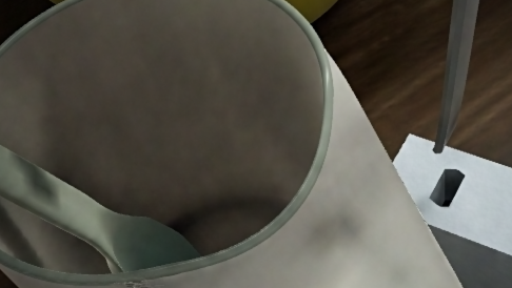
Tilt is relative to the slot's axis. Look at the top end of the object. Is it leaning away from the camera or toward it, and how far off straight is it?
Toward the camera, 4 degrees
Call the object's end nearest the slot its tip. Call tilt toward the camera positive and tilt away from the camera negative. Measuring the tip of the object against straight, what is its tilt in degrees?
-4°
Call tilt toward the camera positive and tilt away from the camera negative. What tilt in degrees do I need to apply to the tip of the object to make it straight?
+4°
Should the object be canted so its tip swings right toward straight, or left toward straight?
Right
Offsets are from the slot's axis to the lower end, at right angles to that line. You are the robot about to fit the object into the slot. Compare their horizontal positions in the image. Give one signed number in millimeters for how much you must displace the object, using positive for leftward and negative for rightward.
-0.8 mm
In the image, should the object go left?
No
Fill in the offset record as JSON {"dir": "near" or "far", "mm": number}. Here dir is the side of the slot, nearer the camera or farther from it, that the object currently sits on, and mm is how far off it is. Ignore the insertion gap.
{"dir": "far", "mm": 3.2}
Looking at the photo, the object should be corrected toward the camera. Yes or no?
Yes
